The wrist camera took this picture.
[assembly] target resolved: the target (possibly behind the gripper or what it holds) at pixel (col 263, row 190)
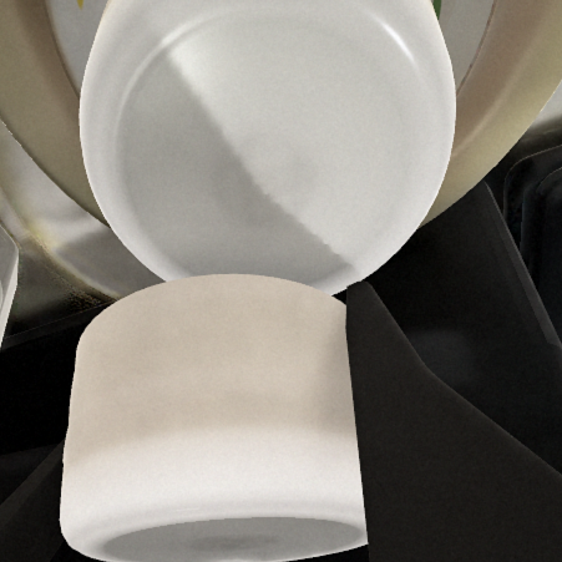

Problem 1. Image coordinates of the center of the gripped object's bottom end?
[225, 372]
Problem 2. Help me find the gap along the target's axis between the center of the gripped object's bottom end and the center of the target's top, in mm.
9.3 mm
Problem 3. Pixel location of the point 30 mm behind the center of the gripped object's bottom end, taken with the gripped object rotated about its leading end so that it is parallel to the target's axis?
[216, 530]
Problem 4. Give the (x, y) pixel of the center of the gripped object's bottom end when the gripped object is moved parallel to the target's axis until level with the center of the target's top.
[227, 335]
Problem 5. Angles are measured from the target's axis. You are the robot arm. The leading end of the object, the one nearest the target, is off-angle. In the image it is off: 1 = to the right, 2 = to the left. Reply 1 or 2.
2
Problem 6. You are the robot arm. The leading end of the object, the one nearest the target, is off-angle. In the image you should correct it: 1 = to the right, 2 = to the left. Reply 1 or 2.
1
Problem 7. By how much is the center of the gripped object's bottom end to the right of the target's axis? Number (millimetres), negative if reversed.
-5.2
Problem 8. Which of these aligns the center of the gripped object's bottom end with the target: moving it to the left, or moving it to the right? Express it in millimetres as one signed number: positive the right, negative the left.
5.2
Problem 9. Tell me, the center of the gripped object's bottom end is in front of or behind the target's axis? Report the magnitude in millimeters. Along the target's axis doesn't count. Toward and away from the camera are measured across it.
behind, 31.6 mm
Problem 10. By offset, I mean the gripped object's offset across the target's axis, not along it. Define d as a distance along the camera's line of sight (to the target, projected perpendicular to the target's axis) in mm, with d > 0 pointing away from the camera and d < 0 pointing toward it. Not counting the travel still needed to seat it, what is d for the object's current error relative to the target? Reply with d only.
31.6
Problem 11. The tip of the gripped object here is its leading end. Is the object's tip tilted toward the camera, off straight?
Yes.
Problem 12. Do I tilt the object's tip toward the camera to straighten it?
No.
